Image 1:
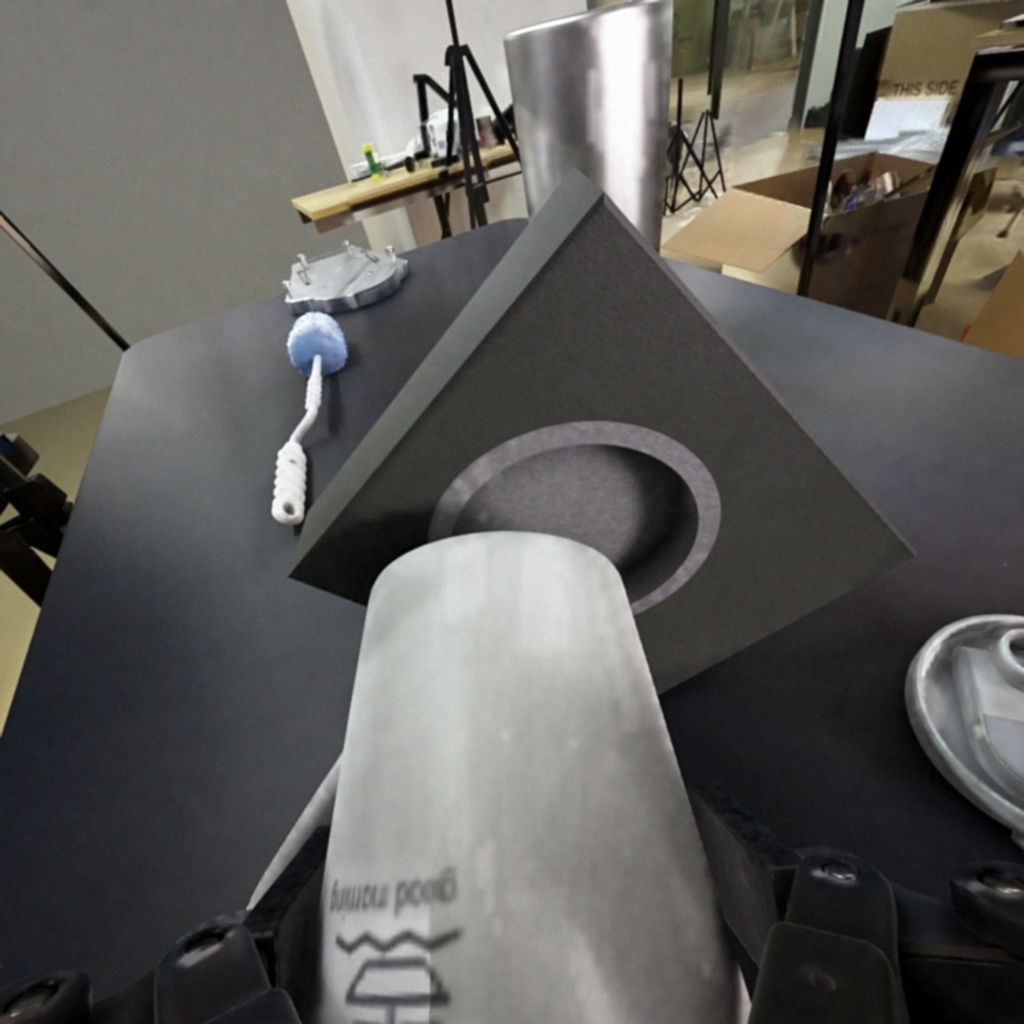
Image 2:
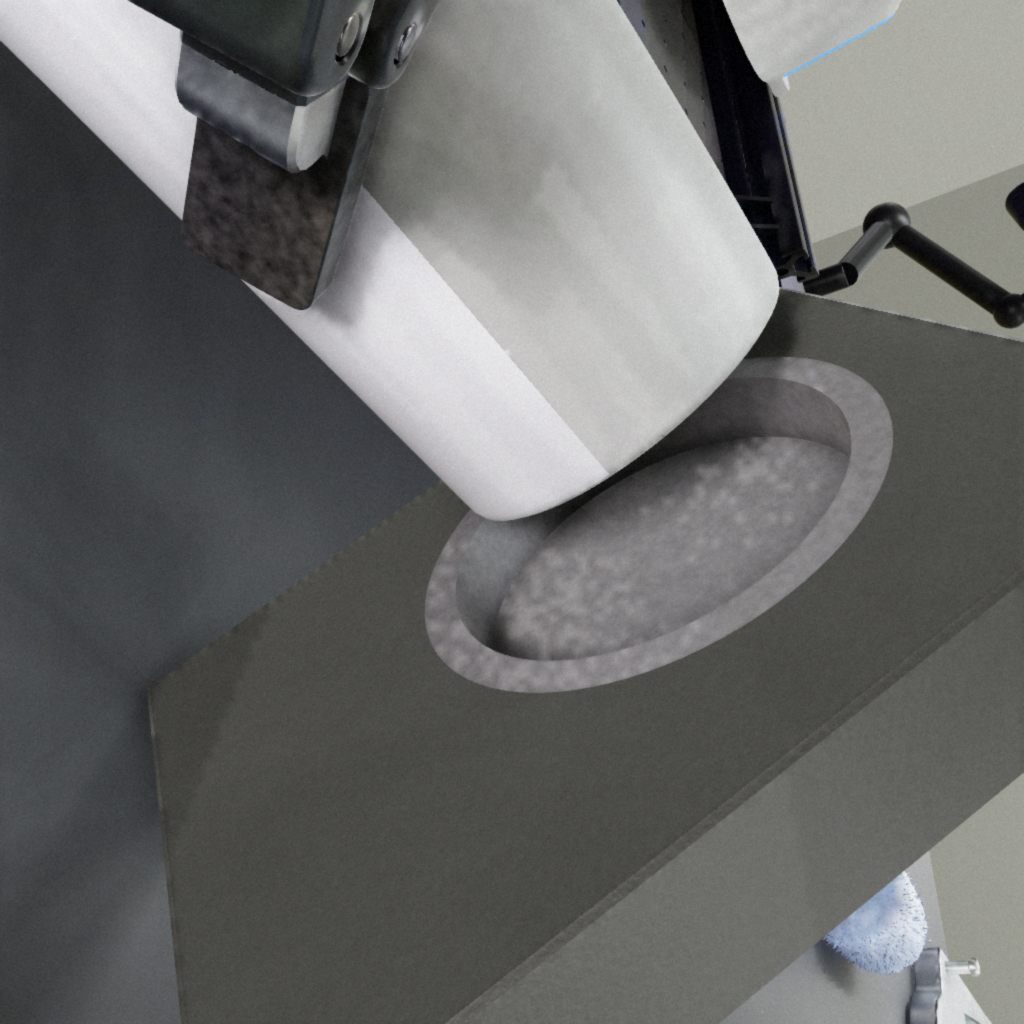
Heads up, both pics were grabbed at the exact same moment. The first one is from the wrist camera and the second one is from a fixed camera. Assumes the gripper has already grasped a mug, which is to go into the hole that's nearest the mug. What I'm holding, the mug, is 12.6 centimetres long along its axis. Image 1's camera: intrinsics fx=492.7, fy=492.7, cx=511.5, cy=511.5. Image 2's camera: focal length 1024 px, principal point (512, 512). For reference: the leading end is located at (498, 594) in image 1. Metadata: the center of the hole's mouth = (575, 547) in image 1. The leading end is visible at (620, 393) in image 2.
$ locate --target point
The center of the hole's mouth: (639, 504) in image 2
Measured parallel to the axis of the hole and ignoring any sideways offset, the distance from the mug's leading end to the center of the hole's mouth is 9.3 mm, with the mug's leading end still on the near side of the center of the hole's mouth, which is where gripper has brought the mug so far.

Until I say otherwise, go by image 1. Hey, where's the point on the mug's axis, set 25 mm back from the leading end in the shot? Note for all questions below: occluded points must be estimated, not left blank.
(505, 681)
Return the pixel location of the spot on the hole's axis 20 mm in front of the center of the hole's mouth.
(590, 601)
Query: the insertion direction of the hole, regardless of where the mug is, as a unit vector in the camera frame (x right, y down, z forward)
[-0.10, -0.67, 0.74]
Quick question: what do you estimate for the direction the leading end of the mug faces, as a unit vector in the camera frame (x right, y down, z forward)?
[-0.08, -0.81, 0.57]
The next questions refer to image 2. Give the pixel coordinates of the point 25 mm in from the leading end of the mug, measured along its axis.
(539, 292)
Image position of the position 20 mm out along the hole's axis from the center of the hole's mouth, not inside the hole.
(590, 414)
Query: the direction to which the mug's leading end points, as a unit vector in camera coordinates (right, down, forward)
[0.63, 0.71, 0.33]
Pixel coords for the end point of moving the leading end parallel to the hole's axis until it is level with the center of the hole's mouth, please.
(640, 431)
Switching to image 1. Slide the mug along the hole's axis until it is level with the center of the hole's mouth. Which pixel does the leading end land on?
(496, 570)
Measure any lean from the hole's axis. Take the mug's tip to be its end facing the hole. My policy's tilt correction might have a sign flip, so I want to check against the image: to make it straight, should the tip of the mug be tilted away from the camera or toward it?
The tip should be tilted away from the camera.
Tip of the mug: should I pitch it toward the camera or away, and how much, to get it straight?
Away, 12°
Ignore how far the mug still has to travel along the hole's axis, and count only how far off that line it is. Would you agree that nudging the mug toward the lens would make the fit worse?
No
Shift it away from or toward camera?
Toward
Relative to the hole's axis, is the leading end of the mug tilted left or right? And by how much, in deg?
2° right
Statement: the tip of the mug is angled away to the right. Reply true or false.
true
